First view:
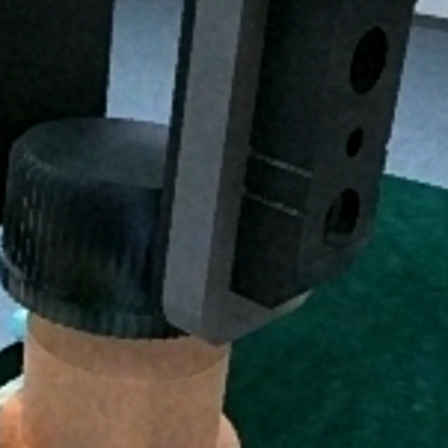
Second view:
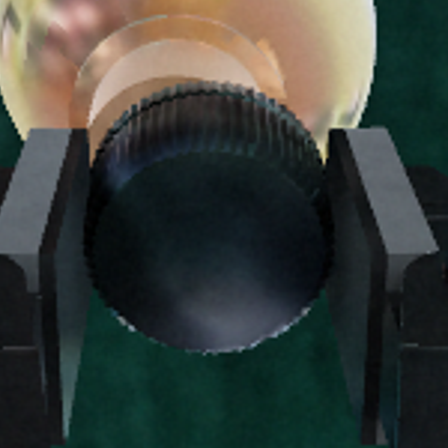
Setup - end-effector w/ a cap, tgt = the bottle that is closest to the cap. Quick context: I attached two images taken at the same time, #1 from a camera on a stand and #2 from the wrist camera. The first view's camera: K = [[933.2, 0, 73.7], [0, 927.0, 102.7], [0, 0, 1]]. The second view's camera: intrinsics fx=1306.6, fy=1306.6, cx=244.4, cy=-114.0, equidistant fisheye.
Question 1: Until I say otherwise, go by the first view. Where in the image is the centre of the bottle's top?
(128, 321)
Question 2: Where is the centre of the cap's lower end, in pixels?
(118, 279)
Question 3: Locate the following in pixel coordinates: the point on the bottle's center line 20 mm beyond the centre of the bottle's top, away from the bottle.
(144, 166)
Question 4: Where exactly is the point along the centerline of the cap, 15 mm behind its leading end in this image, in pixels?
(132, 164)
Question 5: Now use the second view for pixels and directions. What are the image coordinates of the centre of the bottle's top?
(177, 166)
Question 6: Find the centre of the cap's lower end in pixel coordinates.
(207, 190)
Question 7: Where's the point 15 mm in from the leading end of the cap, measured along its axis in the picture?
(209, 247)
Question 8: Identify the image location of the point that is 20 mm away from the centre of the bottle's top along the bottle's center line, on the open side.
(175, 234)
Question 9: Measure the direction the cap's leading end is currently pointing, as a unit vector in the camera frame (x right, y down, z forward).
[-0.04, -0.22, 0.97]
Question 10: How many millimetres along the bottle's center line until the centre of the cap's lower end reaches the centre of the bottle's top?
4 mm
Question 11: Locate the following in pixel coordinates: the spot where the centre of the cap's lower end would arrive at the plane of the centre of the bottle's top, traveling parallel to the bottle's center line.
(207, 179)
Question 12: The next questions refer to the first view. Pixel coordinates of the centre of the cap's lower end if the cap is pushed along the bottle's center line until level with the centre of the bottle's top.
(115, 304)
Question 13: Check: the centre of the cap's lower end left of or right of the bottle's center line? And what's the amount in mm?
Left, 2 mm
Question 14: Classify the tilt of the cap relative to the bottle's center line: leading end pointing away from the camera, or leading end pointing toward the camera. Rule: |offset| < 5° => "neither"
neither
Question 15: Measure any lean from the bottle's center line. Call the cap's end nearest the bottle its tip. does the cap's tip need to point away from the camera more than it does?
yes
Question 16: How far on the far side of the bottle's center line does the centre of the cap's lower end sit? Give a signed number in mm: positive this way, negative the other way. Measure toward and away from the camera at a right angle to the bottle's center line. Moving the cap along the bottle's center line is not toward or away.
4
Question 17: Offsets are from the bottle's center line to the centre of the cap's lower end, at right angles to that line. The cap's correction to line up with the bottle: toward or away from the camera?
Toward
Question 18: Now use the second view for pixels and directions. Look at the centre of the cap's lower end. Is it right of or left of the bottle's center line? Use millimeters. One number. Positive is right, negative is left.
4
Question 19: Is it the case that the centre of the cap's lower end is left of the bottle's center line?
No
